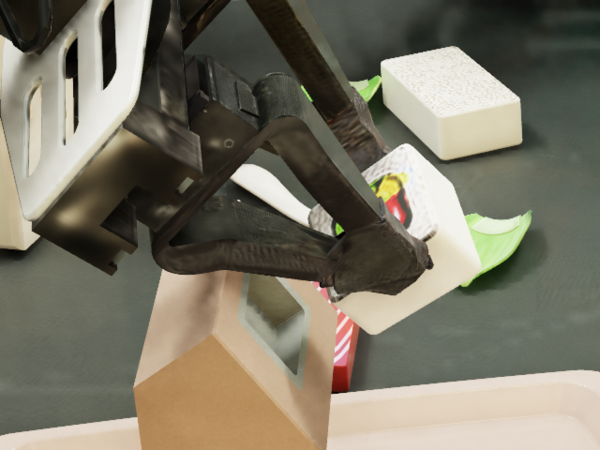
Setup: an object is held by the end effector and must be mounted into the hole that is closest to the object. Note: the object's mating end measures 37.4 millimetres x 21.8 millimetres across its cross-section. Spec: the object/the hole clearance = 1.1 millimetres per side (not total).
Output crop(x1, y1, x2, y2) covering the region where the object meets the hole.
crop(150, 110, 490, 450)
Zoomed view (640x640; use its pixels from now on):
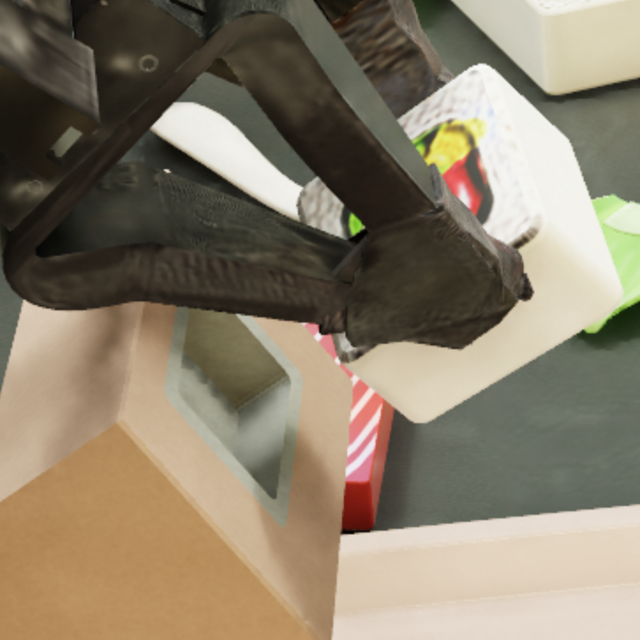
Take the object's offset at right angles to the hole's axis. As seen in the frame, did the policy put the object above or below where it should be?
Below
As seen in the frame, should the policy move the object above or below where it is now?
Above
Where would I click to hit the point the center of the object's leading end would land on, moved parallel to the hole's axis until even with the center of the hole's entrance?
(231, 393)
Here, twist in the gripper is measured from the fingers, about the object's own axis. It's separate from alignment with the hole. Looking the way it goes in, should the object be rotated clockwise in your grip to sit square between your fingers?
Yes
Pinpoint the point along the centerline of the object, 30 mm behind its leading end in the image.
(514, 207)
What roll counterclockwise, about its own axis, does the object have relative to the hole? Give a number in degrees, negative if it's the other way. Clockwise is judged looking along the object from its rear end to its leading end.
23
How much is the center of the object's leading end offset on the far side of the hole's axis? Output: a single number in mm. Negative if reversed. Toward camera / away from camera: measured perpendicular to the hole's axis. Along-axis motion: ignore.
-3.8
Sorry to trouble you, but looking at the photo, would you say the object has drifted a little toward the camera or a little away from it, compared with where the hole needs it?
toward
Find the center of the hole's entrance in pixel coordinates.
(235, 384)
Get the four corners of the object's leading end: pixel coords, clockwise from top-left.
(289, 194), (367, 262), (416, 432), (335, 366)
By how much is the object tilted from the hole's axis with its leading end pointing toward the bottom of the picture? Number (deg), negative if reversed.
-1
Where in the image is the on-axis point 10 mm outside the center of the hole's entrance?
(286, 349)
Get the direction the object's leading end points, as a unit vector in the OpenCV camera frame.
[-0.79, 0.52, 0.31]
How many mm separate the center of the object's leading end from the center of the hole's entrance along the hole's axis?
23.2 mm
